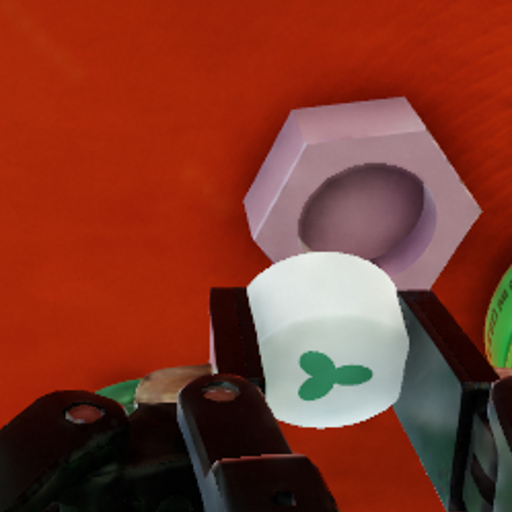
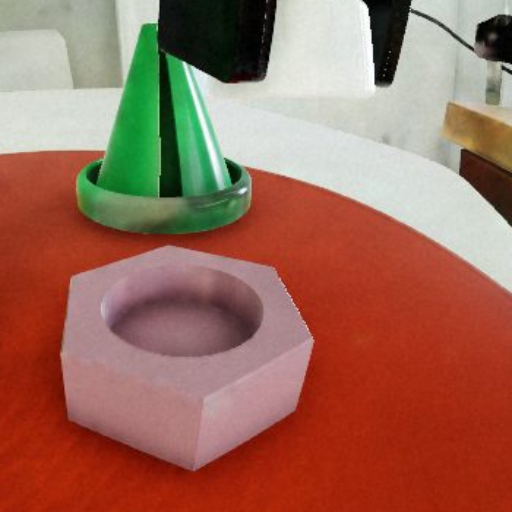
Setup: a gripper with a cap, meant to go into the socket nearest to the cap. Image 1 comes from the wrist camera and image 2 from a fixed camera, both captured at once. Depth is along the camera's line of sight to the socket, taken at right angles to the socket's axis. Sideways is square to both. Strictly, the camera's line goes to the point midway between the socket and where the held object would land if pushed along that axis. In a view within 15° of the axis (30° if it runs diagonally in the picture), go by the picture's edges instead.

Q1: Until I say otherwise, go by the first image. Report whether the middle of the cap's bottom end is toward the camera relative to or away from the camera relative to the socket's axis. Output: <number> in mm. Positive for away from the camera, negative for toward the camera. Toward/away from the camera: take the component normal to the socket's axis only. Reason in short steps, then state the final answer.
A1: The first image: leading end at x=317, y=310, socket at x=367, y=225
The second image: leading end at x=290, y=96, socket at x=182, y=304
Let g be the gap along the axis, d the offset away from the first image's camera, and s the offset to the right in the first image
s ≈ -15.9 mm
In the first image it looks 10.8 mm out along the axis: 0.55 g + 0.83 d + 0.06 s = 10.8
In the second image it looks 36.3 mm out along the axis: 0.83 g + 0.31 d - 0.45 s = 36.3
Solving: g = 39.6 mm, d = -12.1 mm
Answer: -12.1

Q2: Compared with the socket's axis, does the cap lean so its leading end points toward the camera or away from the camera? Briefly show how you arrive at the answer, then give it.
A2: Leading end at x=317, y=310
10 mm back along its center line: x=324, y=349
If it were straight, that would be at x=327, y=342
The difference has a component of 5.7 px away from the camera
At about 4.41 px/mm, that's 5.7 / 4.41 = 1.3 mm
Its back end leans asin(1.3 / 10) = 7° that way, so its leading end points toward the camera
Answer: toward

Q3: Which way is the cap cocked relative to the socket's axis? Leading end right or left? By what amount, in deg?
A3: right, 5°
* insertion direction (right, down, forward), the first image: [-0.02, -0.47, 0.88]
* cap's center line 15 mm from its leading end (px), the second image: x=283, y=12
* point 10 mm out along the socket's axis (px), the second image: x=184, y=259
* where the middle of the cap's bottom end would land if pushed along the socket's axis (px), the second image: x=273, y=290
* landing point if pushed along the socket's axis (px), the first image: x=284, y=208

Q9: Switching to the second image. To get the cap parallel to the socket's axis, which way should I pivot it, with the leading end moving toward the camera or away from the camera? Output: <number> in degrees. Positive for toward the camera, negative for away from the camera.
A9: -8

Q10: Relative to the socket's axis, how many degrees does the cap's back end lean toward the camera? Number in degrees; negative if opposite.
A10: -8
